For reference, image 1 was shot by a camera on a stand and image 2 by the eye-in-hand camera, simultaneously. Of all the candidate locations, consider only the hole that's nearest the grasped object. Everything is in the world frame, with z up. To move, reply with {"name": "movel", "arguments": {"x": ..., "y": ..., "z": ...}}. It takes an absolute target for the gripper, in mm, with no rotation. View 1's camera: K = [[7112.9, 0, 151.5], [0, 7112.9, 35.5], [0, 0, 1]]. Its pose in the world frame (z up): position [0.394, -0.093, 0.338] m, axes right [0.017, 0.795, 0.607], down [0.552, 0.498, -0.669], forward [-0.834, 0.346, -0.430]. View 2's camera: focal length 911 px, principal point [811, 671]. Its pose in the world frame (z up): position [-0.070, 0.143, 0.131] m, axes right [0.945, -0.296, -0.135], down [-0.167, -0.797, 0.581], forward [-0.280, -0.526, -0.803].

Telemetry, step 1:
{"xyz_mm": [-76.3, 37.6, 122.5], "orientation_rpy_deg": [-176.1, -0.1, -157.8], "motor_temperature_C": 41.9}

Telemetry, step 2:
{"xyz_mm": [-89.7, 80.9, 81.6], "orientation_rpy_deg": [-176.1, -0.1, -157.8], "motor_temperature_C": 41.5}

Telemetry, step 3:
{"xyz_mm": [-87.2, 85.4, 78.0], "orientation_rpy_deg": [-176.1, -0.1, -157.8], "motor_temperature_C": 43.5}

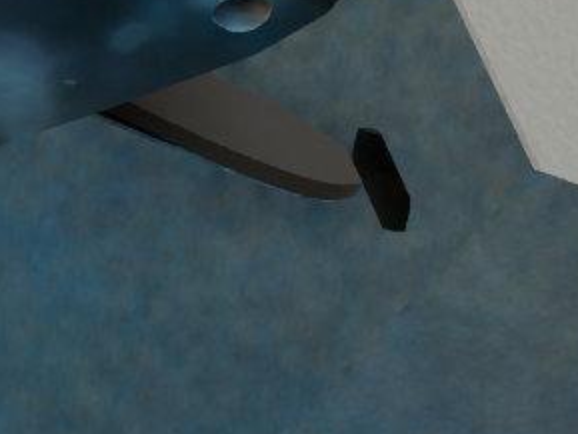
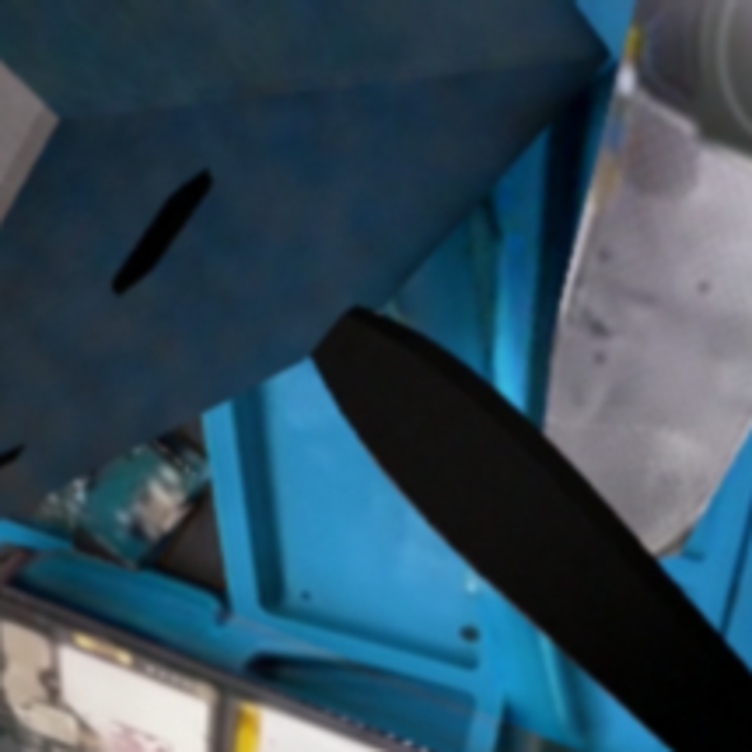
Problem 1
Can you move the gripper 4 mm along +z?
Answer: {"name": "movel", "arguments": {"x": -87.2, "y": 85.4, "z": 82.0}}
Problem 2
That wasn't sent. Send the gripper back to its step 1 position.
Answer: {"name": "movel", "arguments": {"x": -76.3, "y": 37.6, "z": 122.5}}
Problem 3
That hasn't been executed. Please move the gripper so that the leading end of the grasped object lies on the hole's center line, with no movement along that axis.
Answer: {"name": "movel", "arguments": {"x": -94.7, "y": 82.5, "z": 73.3}}
